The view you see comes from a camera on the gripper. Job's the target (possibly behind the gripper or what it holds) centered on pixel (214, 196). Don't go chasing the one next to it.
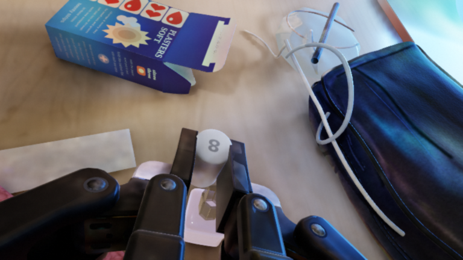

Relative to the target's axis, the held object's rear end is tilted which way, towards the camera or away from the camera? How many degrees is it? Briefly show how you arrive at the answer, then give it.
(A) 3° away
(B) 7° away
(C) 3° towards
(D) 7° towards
If it were straight, the held object would be seen about 23° from end-on
It's seen about 26° from end-on
Its rear end leans 26 - 23 = 3° away from the camera, so its leading end points towards the camera
Final answer: A

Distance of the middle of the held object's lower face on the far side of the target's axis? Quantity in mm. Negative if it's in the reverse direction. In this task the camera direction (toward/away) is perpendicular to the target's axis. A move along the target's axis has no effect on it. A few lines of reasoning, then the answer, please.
Leading end at (201, 170), target at (214, 196)
Gap along the axis ≈ 10.6 mm
Pushed straight on, it lands at (199, 178)
Its miss has a component of 13.3 px away from the camera
Scale that way ≈ 1.8 px/mm
Offset = 13.3 / 1.8 = 7.4 mm
Final answer: 7.4

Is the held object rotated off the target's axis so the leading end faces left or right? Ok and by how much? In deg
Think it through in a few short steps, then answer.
Leading end at (201, 170)
20 mm back along its center line: (209, 153)
If it were straight, that would be at (204, 153)
The difference has a component of 4.8 px right
At about 2.23 px/mm, that's 4.8 / 2.23 = 2.2 mm
Its rear end leans asin(2.2 / 20) = 6° that way, so its leading end points left
Final answer: 6° left

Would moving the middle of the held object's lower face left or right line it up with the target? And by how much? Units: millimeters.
10.3 mm right
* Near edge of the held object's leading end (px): (196, 186)
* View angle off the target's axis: 19°
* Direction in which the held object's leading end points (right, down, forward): [-0.29, 0.52, 0.81]
